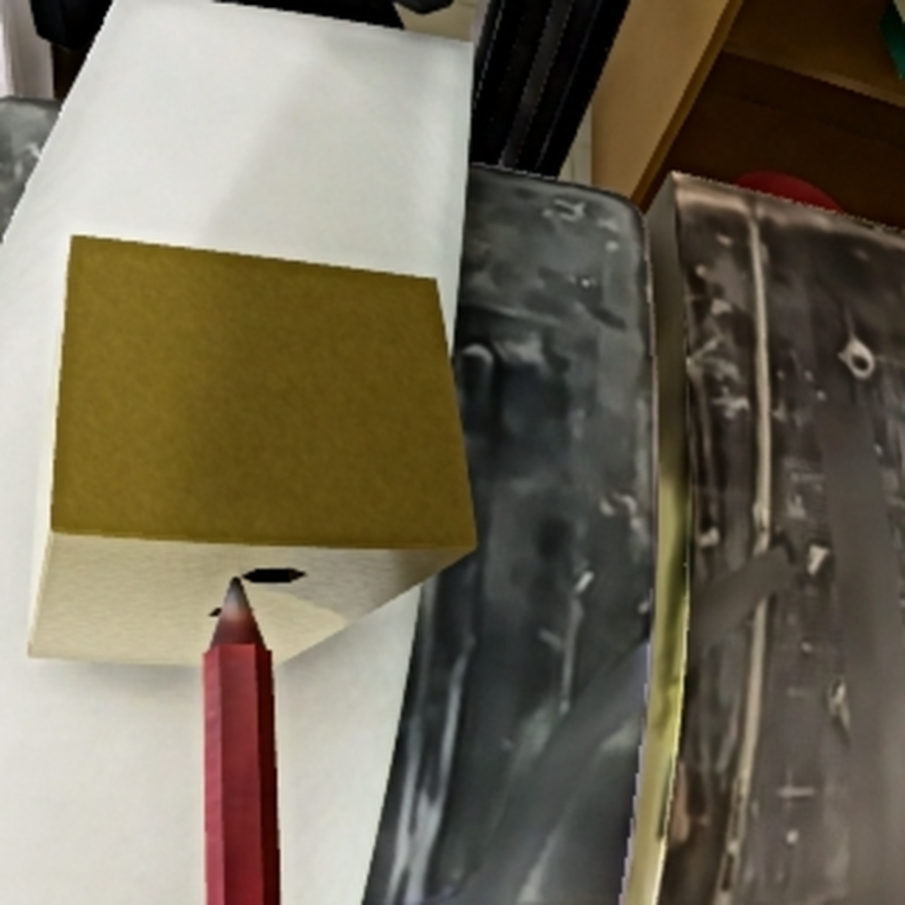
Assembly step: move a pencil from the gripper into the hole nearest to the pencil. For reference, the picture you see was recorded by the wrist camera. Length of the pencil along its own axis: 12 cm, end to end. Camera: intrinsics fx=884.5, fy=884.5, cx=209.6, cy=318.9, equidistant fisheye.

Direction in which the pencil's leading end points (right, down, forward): [-0.01, -0.81, 0.59]
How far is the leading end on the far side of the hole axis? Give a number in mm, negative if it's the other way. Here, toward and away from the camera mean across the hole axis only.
-6.3
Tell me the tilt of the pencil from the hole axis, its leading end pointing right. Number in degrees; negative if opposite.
0
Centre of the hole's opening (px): (273, 575)
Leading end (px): (235, 575)
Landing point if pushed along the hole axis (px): (235, 564)
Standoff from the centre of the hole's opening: 1.5 mm
